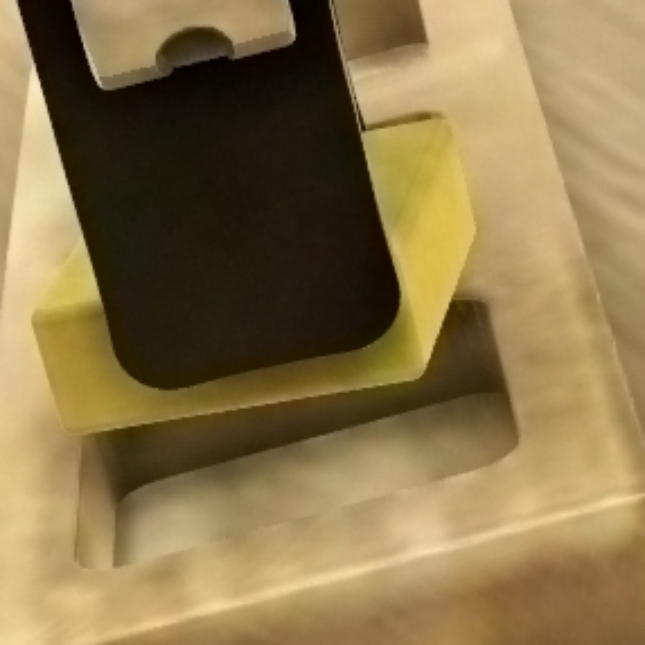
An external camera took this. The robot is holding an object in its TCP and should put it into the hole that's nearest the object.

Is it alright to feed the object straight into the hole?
No. Tilt the object's back end 2° to the left and 2° nearer to the camera, pivoting on its bottom. Twist it 11° anticlockwise, as seen from its back end. Then slide it straight in.

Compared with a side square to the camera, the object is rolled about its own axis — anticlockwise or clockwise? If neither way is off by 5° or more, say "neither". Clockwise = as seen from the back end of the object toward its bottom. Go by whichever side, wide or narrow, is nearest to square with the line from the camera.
Clockwise

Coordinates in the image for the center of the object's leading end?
(277,335)

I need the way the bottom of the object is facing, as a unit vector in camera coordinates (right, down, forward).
[0.27, 0.90, 0.34]

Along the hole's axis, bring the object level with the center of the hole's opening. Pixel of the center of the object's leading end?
(303,417)
